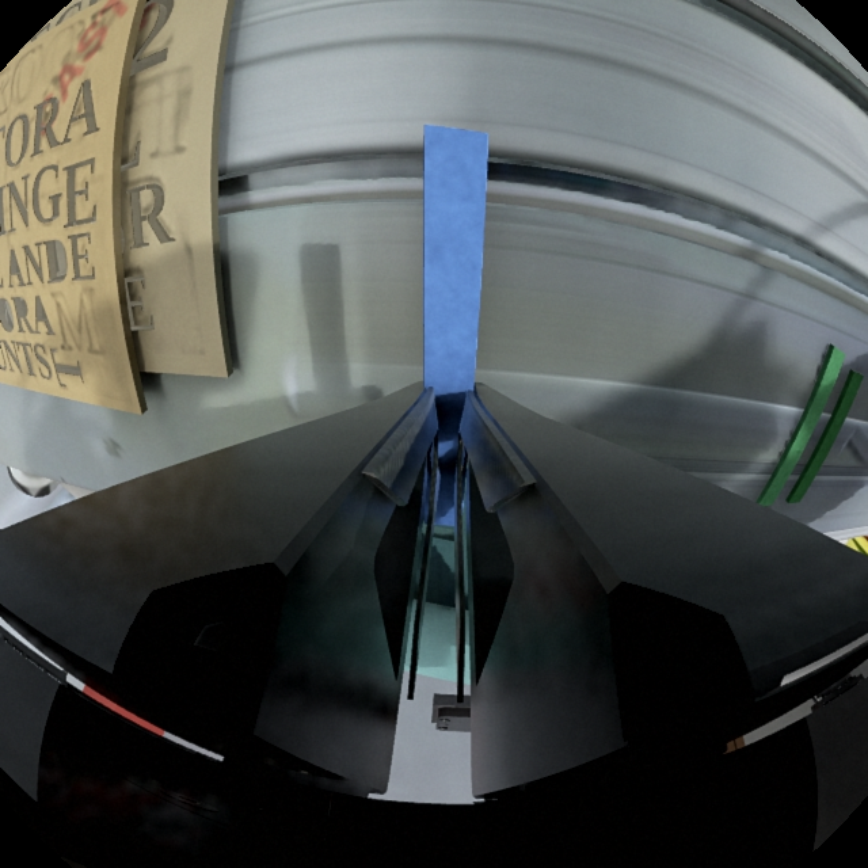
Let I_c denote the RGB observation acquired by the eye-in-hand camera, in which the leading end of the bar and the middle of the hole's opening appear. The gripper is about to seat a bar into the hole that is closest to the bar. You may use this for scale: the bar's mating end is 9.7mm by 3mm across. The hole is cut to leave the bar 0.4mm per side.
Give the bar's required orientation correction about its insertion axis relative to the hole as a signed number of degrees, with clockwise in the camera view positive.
11°
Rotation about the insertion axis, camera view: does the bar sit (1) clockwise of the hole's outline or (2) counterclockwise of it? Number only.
2
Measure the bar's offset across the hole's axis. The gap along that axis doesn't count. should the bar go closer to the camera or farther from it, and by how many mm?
closer to the camera, 2 mm
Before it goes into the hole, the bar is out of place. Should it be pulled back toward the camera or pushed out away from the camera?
Pulled back
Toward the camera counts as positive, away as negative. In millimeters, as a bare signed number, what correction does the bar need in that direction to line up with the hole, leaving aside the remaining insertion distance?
2
